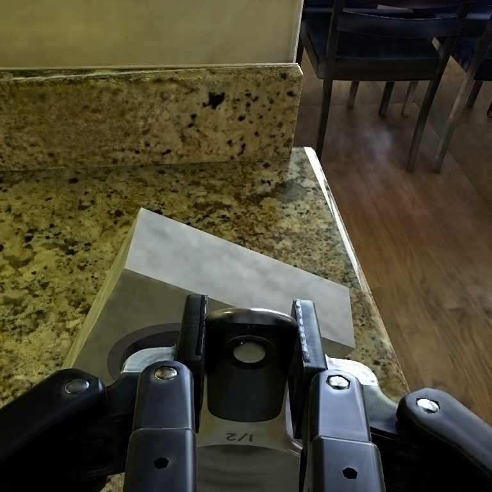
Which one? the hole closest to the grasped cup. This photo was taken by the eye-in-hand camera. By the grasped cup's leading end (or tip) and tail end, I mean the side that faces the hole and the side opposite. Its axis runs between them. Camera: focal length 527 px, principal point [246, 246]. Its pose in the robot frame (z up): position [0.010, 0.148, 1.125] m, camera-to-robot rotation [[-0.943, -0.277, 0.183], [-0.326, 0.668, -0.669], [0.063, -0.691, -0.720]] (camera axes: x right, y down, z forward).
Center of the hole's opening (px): [196, 375]
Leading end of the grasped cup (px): [240, 411]
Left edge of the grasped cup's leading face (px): [166, 405]
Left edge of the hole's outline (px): [119, 368]
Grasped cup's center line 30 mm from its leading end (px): [237, 478]
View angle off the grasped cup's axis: 58 degrees
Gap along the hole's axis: 17 mm
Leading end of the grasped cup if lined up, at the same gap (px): [192, 408]
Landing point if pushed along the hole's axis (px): [242, 377]
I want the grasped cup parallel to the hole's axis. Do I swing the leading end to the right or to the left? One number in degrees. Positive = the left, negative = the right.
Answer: -1
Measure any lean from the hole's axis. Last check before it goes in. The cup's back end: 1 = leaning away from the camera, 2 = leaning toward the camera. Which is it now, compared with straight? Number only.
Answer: 2
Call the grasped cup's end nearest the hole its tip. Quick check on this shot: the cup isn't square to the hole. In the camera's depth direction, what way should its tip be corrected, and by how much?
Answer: Toward the camera, 5°
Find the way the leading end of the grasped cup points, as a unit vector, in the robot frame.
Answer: [0.29, -0.95, -0.09]
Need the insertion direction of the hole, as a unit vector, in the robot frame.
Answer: [0.28, -0.96, 0.00]
